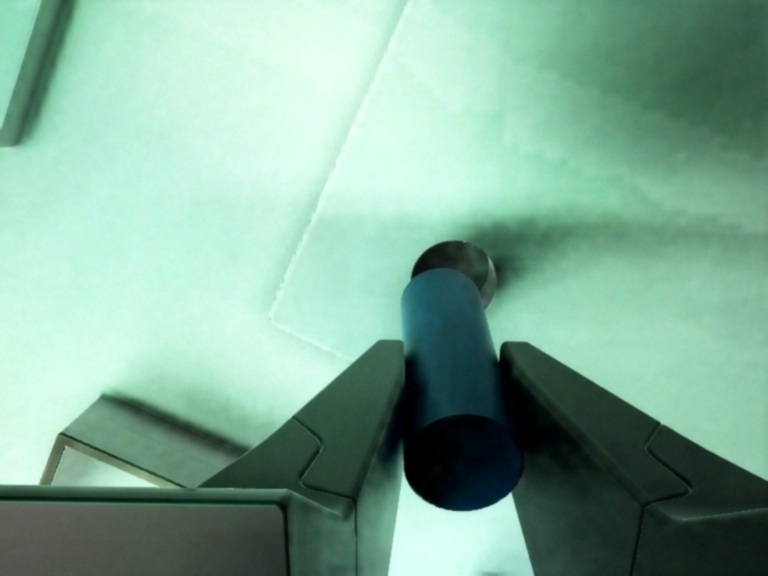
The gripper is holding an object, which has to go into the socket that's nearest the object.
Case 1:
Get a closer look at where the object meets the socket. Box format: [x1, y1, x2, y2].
[230, 180, 590, 540]
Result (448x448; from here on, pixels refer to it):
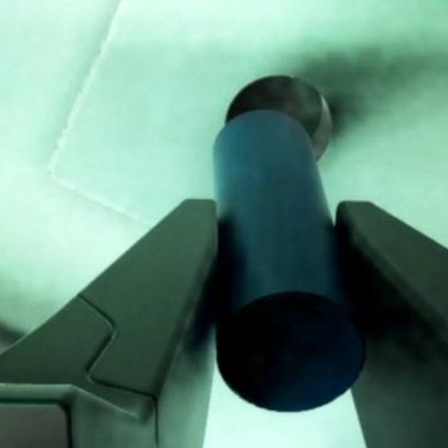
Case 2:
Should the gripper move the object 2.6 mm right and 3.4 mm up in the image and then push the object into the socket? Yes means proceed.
No. Tilt the object's back end 9.8° up in the image, pivoting on its leading end. Then make that move, and guide it straight in.
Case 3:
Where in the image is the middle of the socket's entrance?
(278, 127)
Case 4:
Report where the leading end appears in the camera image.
(262, 154)
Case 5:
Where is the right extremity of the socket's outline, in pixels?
(331, 127)
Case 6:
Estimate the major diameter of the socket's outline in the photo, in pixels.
106 px
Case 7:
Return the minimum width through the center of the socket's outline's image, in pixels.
101 px
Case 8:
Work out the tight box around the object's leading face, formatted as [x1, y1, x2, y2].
[212, 108, 312, 198]
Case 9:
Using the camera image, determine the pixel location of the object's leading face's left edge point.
(211, 154)
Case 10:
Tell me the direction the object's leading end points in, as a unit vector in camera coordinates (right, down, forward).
[0.01, -0.41, 0.91]
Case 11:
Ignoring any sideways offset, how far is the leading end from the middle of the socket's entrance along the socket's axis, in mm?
Can't tell exactly when looking along the axis: roughly 0 to 10 mm. A look from the side would help.
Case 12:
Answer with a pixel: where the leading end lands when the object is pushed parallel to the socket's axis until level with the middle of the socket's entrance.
(261, 147)
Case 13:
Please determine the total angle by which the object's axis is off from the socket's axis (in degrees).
10.0°
